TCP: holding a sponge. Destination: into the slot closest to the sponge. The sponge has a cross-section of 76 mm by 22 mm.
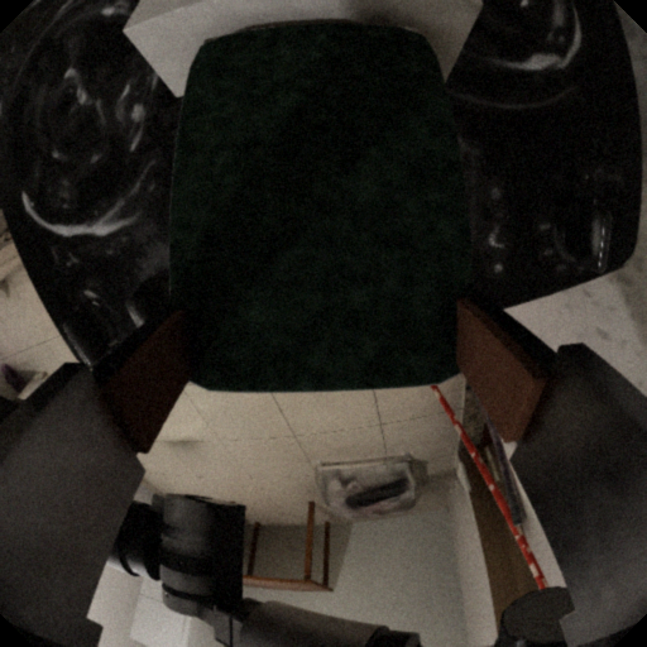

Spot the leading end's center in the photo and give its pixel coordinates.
(312, 42)

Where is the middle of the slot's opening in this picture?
(311, 45)

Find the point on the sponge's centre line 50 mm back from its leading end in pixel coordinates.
(316, 162)

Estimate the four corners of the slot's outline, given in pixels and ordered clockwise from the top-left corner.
(201, 40), (422, 29), (409, 69), (220, 76)

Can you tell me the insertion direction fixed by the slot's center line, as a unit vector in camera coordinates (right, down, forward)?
[-0.01, -1.00, -0.06]

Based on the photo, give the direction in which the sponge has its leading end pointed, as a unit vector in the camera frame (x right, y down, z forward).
[-0.03, -0.99, -0.10]

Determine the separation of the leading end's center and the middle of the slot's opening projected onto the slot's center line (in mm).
7.0 mm

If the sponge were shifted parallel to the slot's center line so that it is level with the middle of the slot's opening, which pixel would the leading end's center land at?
(312, 31)

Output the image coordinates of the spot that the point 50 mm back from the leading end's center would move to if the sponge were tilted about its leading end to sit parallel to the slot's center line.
(311, 159)

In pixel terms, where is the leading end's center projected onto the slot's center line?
(311, 56)

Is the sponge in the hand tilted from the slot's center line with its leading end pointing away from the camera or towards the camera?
towards

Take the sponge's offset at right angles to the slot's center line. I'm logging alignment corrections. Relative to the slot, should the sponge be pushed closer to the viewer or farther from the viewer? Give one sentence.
It should be pushed farther from the viewer.

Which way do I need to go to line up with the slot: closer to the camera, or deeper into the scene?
Deeper into the scene.

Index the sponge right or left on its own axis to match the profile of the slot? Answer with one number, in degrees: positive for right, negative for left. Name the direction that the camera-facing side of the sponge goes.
-2

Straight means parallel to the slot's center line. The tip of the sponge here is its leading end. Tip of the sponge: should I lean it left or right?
Right.

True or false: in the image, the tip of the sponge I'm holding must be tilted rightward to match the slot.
True
